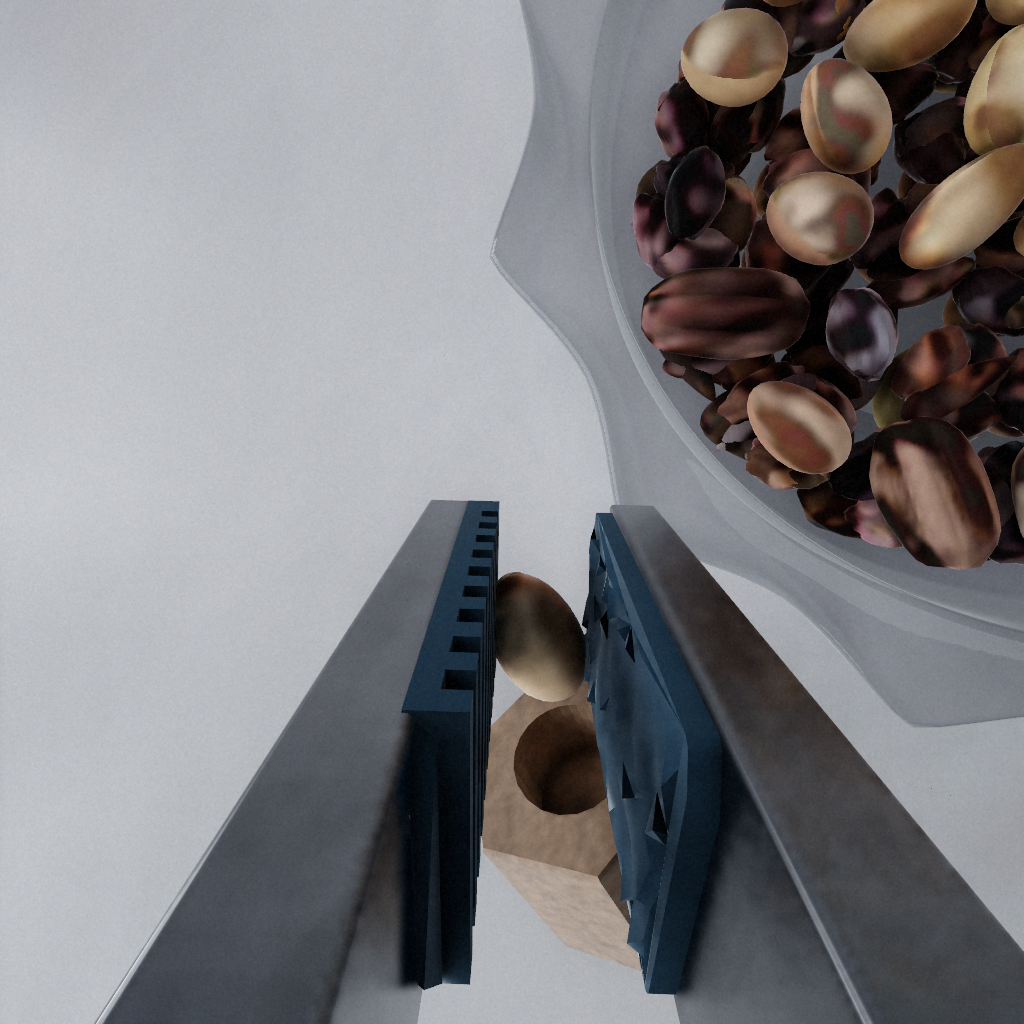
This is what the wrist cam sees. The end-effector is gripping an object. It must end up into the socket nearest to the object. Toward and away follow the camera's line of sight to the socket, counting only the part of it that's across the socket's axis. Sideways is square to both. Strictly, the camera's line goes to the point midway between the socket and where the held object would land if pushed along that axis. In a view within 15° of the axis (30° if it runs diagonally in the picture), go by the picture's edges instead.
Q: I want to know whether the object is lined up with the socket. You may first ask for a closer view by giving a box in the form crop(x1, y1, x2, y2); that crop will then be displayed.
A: crop(370, 510, 760, 900)
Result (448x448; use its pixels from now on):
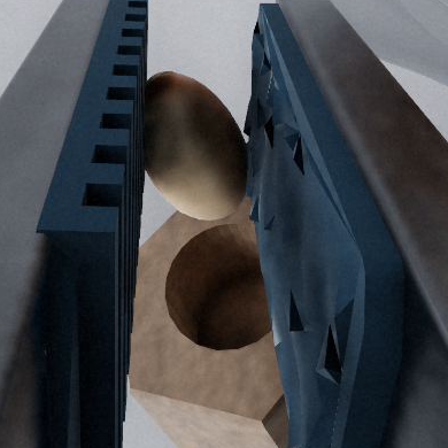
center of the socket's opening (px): x=225, y=282
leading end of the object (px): x=219, y=207
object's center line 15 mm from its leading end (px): x=176, y=113
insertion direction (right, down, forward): [0.38, 0.78, 0.50]
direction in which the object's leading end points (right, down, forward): [0.37, 0.85, 0.37]
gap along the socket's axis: 10.3 mm
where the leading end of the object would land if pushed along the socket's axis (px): x=245, y=254
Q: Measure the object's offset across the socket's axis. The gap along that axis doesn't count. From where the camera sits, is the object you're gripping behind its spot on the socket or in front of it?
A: Behind
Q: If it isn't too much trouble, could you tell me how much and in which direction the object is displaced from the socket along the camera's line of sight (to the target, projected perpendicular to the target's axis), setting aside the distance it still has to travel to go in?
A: 1.9 mm away from the camera
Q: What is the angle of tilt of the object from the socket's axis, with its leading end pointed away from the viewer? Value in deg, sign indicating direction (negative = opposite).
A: -7
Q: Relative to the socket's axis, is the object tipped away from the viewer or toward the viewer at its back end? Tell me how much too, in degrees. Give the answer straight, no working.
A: 7 deg away
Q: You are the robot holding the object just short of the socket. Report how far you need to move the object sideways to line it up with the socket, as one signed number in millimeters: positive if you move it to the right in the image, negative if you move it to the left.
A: -4.0 mm
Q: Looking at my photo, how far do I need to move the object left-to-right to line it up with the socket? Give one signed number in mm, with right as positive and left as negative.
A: -4.0 mm
